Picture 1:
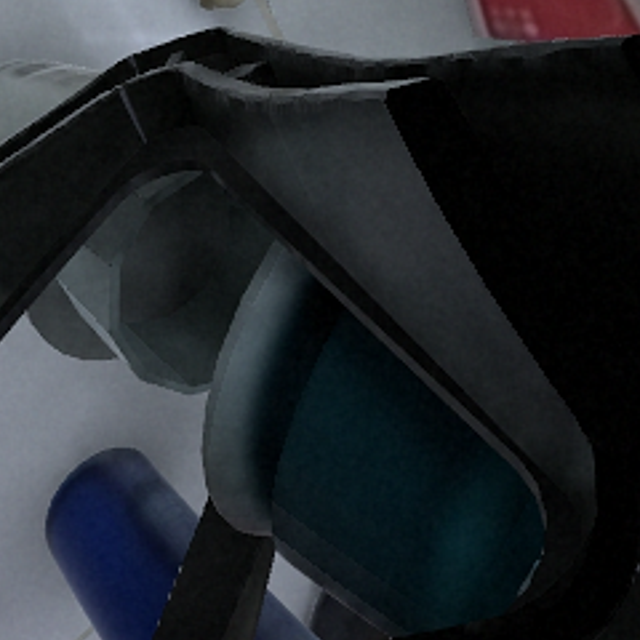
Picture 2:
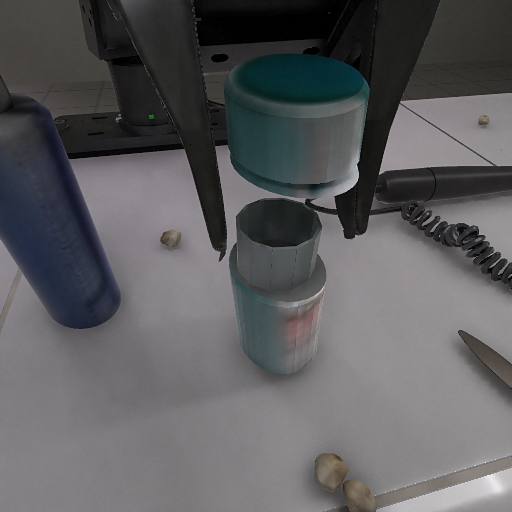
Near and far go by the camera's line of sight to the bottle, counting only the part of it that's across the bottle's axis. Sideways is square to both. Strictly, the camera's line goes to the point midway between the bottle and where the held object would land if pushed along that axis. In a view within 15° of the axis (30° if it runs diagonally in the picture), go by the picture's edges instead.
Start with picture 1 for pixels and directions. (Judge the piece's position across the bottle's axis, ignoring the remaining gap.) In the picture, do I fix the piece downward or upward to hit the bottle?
Fix it downward in the picture.
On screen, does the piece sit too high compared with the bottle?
Yes
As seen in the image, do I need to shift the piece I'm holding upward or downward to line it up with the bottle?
downward
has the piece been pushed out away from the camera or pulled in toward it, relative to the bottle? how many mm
pulled in toward the camera, 2 mm
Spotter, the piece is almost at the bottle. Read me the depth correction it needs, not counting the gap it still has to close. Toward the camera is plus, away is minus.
-2 mm
